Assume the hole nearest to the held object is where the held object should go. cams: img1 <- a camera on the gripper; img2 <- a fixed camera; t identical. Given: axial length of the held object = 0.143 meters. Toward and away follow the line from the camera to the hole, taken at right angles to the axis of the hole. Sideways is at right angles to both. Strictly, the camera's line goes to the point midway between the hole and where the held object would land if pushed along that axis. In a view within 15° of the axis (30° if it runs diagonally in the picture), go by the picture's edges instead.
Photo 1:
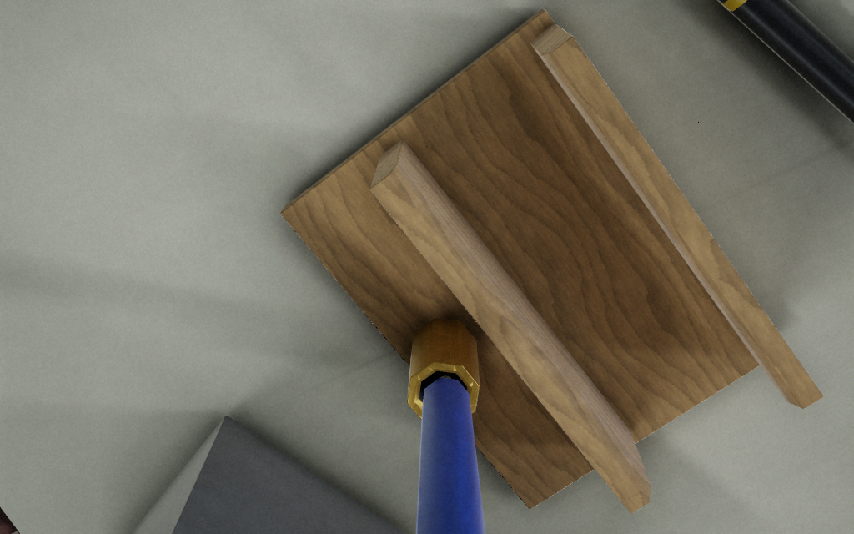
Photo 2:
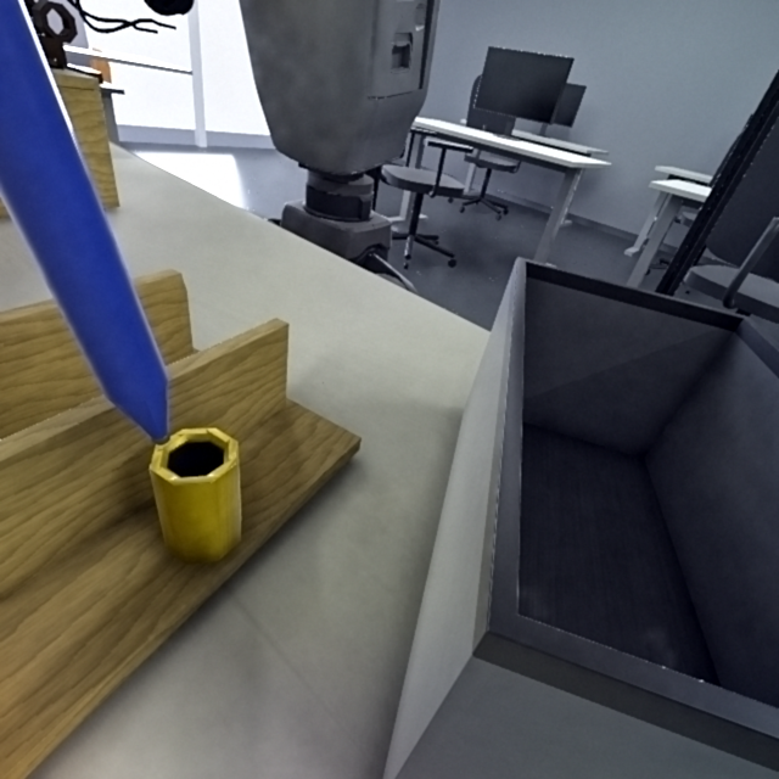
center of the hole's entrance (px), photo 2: (195, 454)
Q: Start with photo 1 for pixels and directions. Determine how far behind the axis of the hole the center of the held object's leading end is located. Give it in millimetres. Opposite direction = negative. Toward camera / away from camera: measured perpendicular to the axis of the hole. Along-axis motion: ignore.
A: -6
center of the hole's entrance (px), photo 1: (443, 394)
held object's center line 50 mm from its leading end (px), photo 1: (447, 459)
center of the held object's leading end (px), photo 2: (163, 442)
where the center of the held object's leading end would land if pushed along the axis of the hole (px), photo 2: (166, 457)
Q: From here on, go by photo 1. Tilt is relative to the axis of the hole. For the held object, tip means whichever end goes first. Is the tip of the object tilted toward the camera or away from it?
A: away
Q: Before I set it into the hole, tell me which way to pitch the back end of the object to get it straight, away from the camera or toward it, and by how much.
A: Away from the camera by 10°
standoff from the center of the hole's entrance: 4 mm
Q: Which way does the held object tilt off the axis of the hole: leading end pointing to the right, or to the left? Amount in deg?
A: 0°
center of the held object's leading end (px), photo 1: (445, 381)
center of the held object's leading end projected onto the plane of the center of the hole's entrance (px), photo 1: (445, 373)
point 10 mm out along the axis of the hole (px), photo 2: (191, 418)
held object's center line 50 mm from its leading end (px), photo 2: (44, 179)
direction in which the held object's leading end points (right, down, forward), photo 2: [-0.01, 0.78, 0.63]
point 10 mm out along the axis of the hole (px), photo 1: (443, 414)
